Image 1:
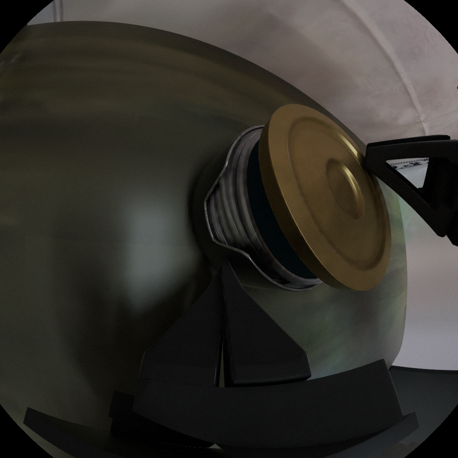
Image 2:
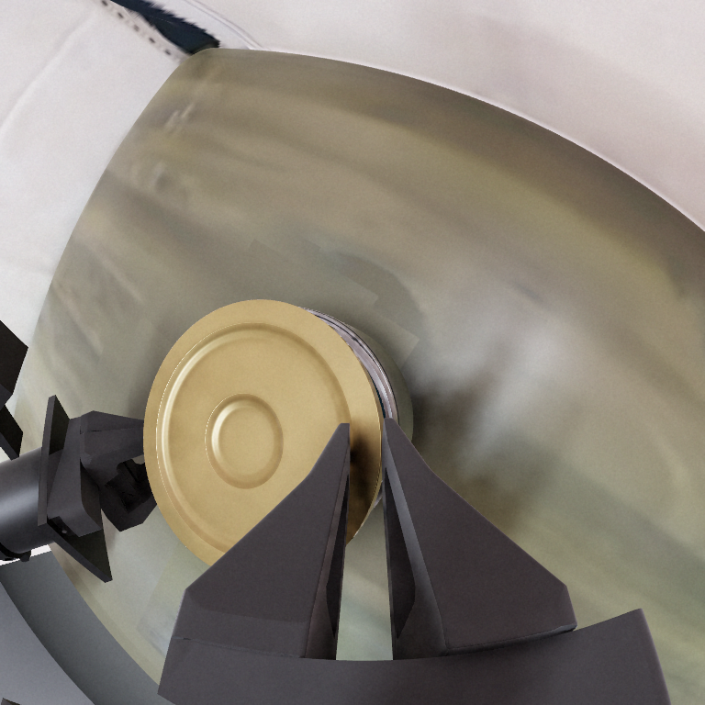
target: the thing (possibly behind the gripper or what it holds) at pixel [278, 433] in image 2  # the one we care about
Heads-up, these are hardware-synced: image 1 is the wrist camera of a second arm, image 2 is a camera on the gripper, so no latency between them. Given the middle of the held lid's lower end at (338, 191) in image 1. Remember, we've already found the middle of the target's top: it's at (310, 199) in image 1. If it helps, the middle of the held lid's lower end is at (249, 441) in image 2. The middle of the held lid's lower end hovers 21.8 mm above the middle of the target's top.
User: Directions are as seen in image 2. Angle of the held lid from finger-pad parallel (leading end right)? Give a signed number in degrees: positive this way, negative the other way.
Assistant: 17
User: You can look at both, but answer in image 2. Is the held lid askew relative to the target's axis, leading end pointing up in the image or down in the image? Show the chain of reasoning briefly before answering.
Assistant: Leading end at (249, 441)
10 mm back along its center line: (235, 441)
If it were straight, that would be at (235, 444)
The difference has a component of 3.5 px up in the image
At about 2.67 px/mm, that's 3.5 / 2.67 = 1.3 mm
Its rear end leans asin(1.3 / 10) = 7° that way, so its leading end points down in the image
Final answer: down
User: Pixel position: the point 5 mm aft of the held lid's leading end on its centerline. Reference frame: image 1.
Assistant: (345, 188)
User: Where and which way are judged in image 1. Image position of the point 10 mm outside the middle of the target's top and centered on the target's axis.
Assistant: (322, 195)
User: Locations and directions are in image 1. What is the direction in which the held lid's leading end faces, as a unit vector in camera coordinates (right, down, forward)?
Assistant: [-0.41, 0.27, 0.87]
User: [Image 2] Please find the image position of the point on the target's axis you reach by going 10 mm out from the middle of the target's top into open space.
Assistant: (267, 436)
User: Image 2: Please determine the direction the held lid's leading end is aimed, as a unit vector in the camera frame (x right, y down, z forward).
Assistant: [0.31, 0.21, 0.93]
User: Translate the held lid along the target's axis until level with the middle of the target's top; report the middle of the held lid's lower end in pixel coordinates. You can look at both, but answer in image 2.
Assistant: (275, 434)
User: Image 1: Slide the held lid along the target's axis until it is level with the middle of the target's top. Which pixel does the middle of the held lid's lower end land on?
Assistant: (309, 201)
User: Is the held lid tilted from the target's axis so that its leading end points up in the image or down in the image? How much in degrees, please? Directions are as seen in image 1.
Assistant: down, 7 deg
